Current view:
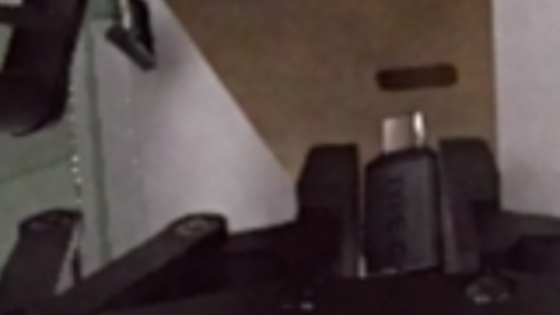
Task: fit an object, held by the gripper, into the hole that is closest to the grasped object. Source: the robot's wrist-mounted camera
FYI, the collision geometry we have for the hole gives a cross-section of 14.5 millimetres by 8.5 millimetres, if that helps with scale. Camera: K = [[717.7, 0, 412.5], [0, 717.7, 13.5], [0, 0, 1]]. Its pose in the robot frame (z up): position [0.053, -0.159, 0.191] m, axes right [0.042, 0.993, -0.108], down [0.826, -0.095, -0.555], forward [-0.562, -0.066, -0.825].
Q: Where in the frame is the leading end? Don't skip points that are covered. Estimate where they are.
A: (402, 117)
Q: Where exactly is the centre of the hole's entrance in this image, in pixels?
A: (416, 78)
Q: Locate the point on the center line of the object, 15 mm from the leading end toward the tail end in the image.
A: (406, 203)
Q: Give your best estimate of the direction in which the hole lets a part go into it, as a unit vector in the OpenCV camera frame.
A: [-0.04, -0.83, 0.56]
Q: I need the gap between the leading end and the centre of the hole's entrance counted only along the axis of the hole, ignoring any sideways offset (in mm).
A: 7.7
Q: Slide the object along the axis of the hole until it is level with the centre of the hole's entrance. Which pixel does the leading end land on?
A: (401, 77)
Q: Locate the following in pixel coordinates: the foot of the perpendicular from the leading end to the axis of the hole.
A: (418, 117)
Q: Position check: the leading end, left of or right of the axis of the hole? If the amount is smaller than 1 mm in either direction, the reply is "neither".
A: Left
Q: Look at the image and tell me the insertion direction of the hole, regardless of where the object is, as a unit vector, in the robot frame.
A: [-1.00, 0.00, 0.00]
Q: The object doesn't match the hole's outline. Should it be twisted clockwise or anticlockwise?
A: clockwise
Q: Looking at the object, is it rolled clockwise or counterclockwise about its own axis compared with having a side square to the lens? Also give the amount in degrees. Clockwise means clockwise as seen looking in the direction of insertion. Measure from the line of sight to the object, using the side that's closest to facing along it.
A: 25° counterclockwise
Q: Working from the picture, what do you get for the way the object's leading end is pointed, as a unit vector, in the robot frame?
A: [-1.00, 0.00, 0.00]
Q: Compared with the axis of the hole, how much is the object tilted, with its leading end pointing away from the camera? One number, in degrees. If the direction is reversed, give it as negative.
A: 0
